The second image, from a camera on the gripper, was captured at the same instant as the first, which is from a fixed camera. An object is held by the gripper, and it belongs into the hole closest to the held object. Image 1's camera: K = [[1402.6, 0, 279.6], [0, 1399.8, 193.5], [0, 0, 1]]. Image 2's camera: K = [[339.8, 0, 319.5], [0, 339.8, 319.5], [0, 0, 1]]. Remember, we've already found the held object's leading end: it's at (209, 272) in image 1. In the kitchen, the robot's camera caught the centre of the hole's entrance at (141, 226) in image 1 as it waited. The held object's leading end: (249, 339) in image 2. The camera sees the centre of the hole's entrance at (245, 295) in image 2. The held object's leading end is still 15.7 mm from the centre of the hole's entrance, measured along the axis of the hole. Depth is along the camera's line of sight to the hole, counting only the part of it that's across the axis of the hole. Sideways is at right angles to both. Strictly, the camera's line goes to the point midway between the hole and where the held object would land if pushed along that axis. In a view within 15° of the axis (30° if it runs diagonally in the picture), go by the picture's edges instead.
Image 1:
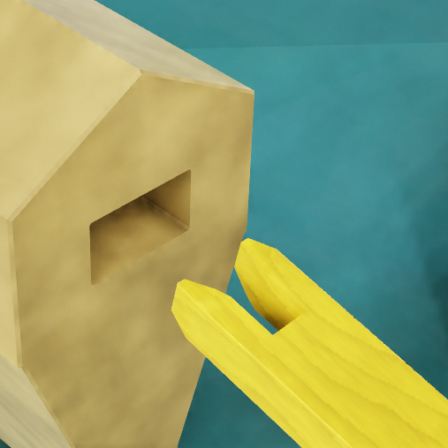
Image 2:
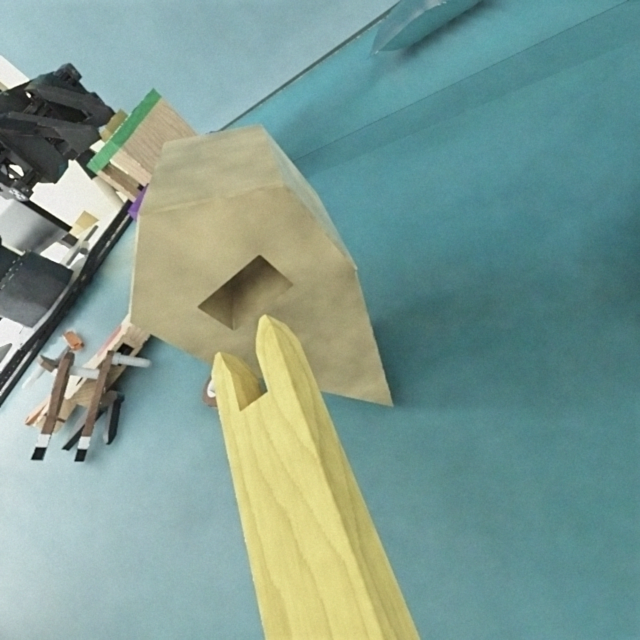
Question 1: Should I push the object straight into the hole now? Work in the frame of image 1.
No. Tilt the object's tail end 8° toward the top of the picture and 10° toward the viewer, pivoting on its leading end. Then guide it straight in.
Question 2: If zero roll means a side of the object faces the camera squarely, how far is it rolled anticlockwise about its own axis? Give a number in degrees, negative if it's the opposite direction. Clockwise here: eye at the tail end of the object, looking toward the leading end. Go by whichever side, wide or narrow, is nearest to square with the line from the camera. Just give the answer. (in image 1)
-35
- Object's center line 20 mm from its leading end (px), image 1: (300, 355)
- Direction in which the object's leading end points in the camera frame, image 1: [-0.70, -0.61, 0.37]
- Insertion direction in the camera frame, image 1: [-0.73, -0.45, 0.52]
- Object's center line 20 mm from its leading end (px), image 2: (274, 421)
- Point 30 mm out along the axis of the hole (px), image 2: (255, 391)
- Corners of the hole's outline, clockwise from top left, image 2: (196, 307), (259, 253), (294, 284), (234, 331)
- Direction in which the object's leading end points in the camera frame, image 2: [-0.35, -0.75, 0.56]
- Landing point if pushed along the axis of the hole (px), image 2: (245, 295)
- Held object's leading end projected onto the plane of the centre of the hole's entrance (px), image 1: (141, 226)
